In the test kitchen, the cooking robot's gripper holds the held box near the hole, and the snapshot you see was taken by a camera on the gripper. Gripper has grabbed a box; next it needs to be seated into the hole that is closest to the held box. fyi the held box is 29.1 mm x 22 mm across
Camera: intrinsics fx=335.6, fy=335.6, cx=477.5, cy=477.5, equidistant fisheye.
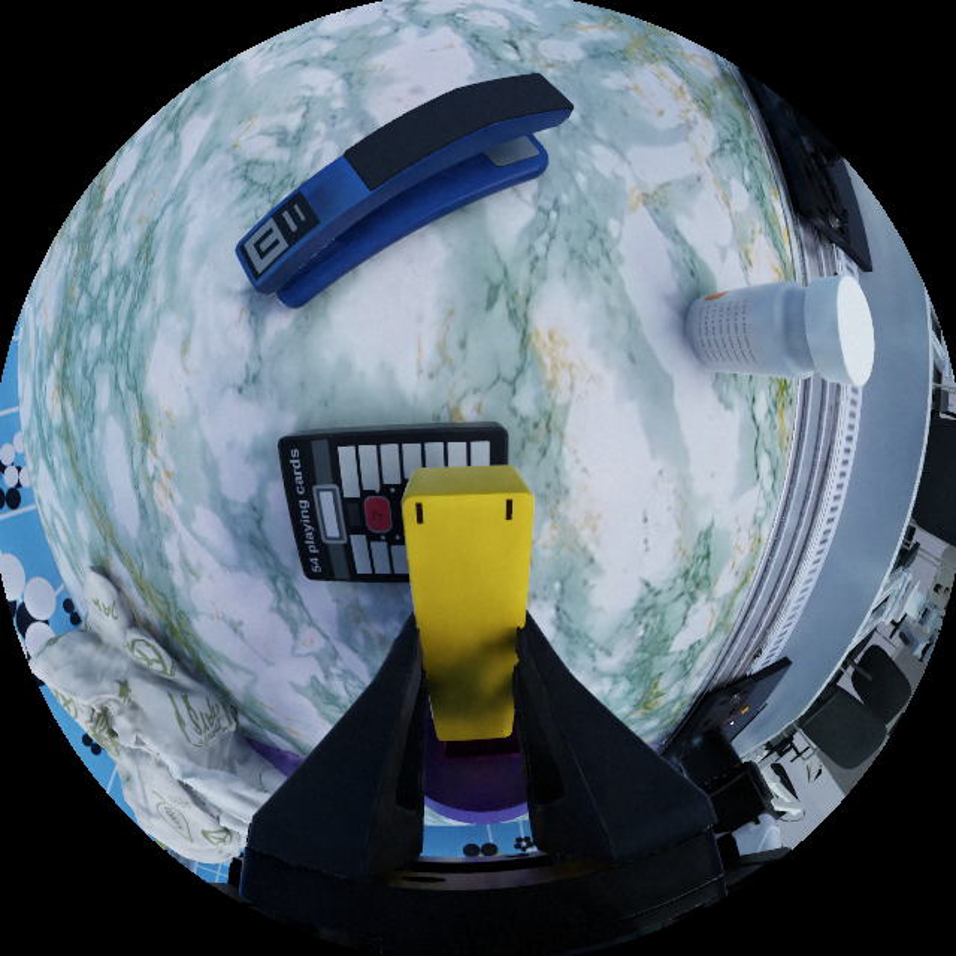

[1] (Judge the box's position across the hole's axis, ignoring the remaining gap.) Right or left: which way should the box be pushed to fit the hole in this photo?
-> It should be pushed to the right.

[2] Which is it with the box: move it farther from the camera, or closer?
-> Move it closer to the camera, 3 mm.
